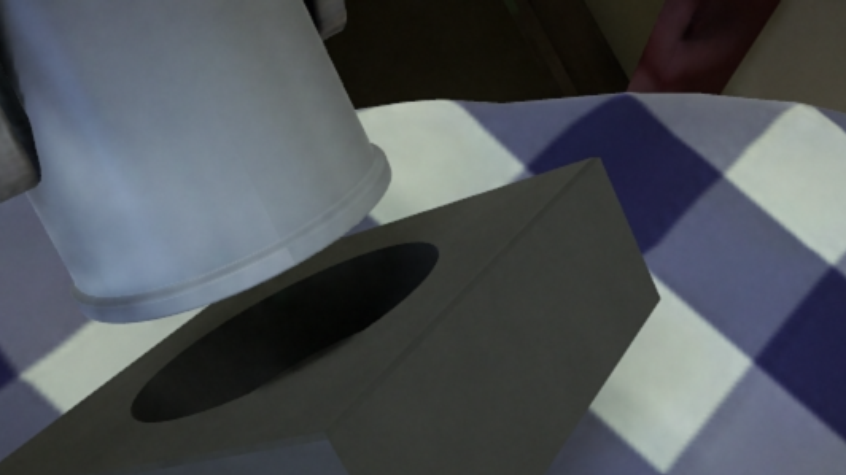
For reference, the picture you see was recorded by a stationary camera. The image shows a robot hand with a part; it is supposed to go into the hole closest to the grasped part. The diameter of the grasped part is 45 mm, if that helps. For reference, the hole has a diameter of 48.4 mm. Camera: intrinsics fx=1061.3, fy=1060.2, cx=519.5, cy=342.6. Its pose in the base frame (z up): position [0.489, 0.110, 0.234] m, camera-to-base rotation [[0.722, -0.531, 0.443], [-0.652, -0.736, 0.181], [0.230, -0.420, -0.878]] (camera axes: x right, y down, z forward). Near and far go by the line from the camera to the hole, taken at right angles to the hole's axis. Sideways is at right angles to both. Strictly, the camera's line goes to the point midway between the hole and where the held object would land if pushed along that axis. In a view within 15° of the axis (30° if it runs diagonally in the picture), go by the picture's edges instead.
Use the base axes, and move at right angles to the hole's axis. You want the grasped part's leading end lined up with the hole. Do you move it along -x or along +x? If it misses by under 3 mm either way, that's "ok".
ok
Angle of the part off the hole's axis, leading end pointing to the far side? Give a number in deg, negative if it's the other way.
9
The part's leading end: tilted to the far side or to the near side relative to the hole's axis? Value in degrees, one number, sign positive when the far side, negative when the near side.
9
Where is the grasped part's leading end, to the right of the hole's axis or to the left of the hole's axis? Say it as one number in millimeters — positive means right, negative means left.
1
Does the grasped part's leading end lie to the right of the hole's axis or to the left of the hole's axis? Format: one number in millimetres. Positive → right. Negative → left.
1
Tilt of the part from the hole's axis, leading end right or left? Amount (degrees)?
3 degrees left
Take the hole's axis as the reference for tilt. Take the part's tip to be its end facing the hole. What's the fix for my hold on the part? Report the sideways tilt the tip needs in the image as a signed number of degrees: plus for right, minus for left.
3°
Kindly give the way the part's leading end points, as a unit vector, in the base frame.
[0.00, -0.73, -0.69]
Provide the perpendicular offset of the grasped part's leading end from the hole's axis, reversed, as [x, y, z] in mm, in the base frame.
[0.4, 1.7, -2.5]
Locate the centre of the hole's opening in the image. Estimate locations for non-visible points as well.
(286, 324)
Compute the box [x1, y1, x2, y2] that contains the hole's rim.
[130, 242, 439, 422]
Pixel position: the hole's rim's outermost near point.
(308, 364)
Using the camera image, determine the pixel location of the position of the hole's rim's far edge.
(269, 295)
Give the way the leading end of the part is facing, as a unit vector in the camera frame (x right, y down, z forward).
[0.32, 0.82, 0.47]
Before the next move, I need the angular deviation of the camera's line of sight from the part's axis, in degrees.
73
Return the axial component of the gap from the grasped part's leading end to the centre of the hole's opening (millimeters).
15
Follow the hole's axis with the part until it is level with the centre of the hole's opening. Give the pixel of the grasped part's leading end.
(292, 327)
